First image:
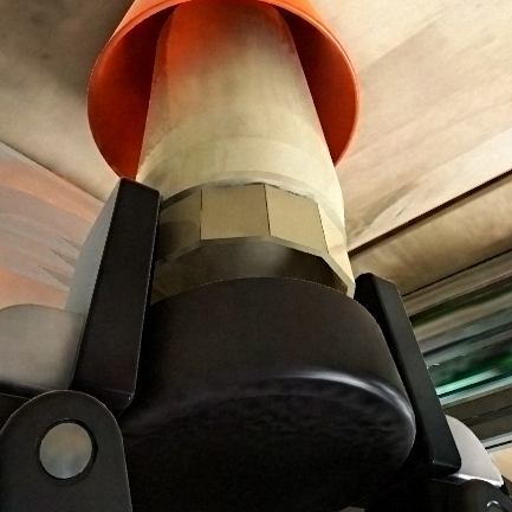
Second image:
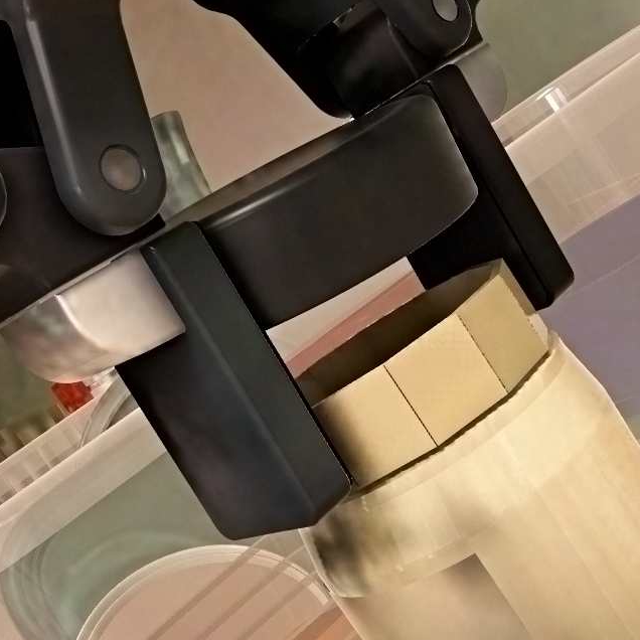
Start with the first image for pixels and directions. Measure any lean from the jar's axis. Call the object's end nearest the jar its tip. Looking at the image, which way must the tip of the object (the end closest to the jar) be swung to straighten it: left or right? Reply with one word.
right
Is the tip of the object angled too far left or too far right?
Too far left
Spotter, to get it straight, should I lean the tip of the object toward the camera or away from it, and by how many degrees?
Toward the camera, 7°
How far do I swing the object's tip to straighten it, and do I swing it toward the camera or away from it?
7°, toward the camera
